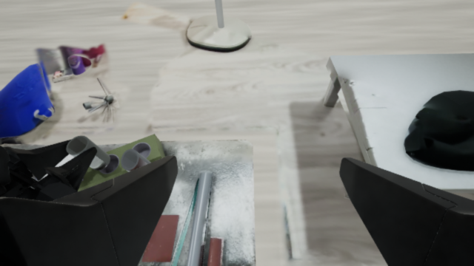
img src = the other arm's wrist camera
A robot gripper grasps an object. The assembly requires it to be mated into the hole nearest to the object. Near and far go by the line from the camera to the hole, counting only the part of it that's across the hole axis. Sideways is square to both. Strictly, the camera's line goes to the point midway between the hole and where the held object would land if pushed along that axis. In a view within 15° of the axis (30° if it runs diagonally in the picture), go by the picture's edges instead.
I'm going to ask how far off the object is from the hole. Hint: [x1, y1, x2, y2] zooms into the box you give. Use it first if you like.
[30, 90, 130, 190]
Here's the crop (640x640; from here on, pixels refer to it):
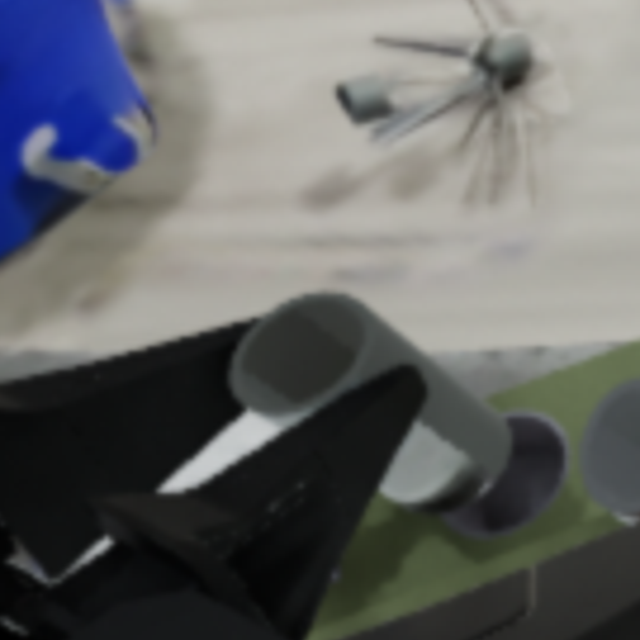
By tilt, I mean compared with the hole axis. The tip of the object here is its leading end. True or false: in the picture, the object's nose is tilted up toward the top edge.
False
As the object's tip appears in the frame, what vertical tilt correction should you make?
Tip tilted up
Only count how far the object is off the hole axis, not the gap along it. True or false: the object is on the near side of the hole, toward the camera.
False
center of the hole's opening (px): (503, 472)
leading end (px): (450, 457)
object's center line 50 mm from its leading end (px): (335, 375)
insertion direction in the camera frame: [0.04, 0.50, 0.87]
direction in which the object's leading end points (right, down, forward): [0.01, 0.53, 0.85]
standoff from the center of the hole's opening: 10 mm
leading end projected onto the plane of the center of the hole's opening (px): (472, 471)
